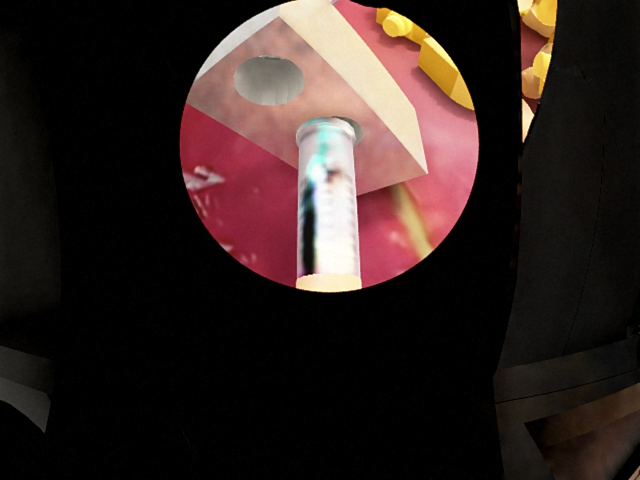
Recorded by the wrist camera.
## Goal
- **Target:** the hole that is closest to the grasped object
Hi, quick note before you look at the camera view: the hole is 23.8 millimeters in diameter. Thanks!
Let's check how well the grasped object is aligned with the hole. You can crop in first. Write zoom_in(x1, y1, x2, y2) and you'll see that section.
zoom_in(150, 10, 470, 330)
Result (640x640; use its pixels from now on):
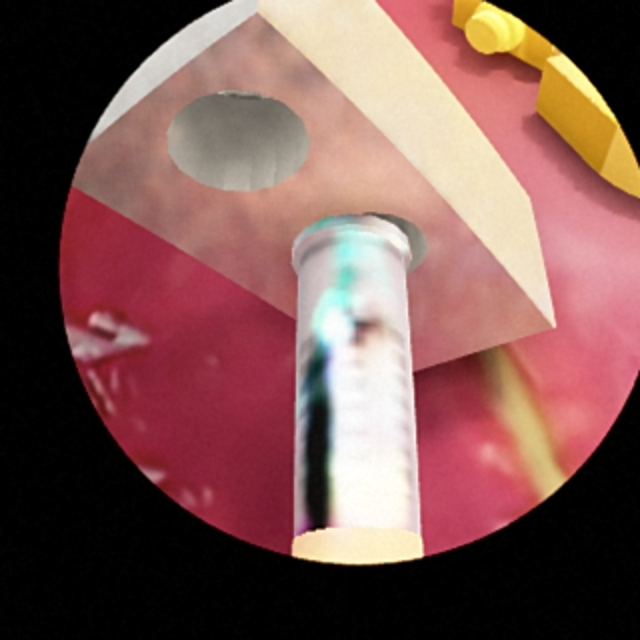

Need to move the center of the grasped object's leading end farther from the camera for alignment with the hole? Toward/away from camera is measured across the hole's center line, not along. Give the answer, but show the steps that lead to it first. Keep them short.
Leading end at x=351, y=248, hole at x=369, y=250
Gap along the axis ≈ 2.3 mm
Pushed straight in, it lands at x=350, y=239
Its miss has a component of 11.8 px closer to the camera
Scale that way ≈ 3.0 px/mm
Offset = 11.8 / 3.0 = 3.9 mm
So: Yes

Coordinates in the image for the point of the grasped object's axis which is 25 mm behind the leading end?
x=353, y=358

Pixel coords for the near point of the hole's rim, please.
x=368, y=212

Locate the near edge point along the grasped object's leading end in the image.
x=348, y=210

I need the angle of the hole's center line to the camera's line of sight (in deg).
53

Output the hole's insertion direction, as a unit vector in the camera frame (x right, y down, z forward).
[-0.01, -0.94, 0.33]

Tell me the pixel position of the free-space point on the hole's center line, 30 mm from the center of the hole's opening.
x=375, y=381

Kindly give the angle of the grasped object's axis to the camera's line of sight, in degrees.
52

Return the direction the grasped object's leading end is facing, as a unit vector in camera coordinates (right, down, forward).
[-0.01, -0.94, 0.33]

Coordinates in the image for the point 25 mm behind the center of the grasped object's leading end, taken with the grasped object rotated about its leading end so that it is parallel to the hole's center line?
x=354, y=359

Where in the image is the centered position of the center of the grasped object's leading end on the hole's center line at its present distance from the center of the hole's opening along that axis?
x=369, y=259
